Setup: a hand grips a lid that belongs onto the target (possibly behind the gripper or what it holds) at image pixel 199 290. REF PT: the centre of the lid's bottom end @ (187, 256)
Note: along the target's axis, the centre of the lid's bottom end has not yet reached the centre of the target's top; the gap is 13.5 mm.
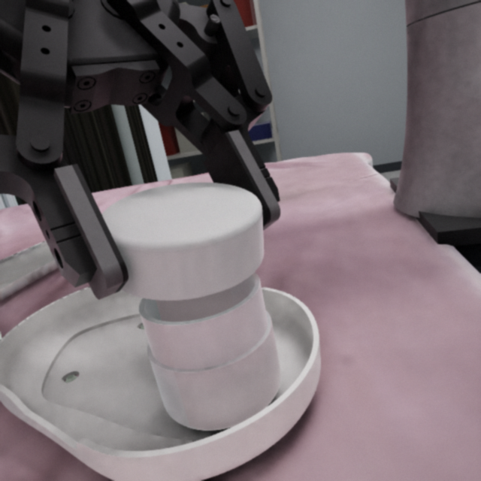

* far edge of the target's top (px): (193, 268)
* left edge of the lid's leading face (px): (108, 268)
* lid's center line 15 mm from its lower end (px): (182, 218)
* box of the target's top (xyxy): [138, 264, 260, 324]
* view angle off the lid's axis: 61.6°
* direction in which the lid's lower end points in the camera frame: [0.06, 0.89, 0.45]
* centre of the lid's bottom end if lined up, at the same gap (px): (191, 257)
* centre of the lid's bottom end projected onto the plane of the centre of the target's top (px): (195, 288)
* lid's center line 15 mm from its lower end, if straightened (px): (178, 216)
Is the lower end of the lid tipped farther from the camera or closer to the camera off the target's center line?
farther
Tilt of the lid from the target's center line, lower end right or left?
left
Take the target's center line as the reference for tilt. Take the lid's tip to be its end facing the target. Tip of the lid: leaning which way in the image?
Left
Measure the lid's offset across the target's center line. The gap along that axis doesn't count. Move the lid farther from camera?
No
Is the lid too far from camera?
Yes
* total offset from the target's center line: 2.5 mm
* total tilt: 10.2°
